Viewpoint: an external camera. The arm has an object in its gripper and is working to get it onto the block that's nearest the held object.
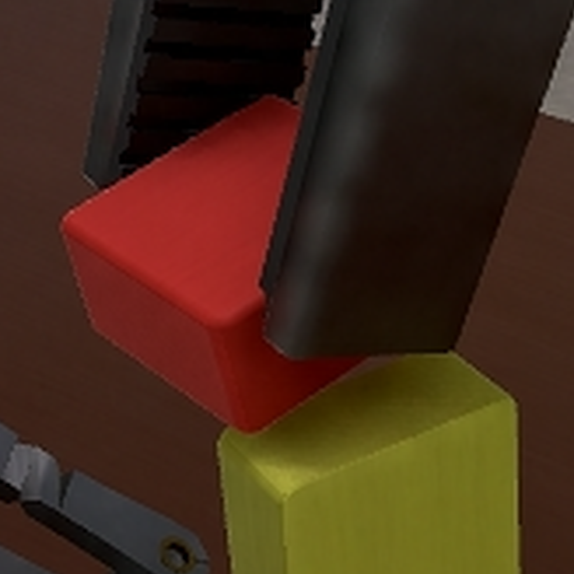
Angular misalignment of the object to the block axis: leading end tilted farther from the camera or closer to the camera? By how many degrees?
5° farther
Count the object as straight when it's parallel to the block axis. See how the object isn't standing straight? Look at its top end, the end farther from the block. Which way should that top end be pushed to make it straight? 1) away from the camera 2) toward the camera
1
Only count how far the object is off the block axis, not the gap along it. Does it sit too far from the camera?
Yes.
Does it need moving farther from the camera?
No.
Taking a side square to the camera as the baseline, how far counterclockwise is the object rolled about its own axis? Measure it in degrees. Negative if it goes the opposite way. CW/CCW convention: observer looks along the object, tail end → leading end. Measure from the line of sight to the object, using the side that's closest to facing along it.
29
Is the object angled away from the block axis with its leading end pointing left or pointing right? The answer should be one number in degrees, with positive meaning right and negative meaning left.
8
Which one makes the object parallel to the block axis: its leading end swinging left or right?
left
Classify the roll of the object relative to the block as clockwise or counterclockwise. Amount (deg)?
7° counterclockwise
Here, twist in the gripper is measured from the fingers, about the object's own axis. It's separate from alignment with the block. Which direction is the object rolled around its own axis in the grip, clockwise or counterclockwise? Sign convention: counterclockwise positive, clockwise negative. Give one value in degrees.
7
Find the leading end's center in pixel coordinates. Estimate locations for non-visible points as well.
(274, 313)
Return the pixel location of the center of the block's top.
(367, 409)
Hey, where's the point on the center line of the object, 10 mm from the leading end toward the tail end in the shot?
(255, 238)
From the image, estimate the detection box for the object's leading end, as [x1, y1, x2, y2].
[87, 198, 469, 446]
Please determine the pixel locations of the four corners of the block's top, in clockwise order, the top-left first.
(214, 426), (444, 335), (518, 393), (282, 491)
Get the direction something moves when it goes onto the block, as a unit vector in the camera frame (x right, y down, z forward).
[0.05, 0.84, 0.54]
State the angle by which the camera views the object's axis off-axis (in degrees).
53
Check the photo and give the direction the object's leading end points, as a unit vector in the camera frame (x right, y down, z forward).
[0.18, 0.77, 0.61]
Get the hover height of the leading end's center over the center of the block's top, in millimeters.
3
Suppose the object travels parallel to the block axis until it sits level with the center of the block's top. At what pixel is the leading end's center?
(276, 336)
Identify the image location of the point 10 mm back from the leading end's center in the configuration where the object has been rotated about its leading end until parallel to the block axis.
(268, 232)
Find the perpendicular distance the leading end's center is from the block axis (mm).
17
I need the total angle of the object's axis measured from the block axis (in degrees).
9
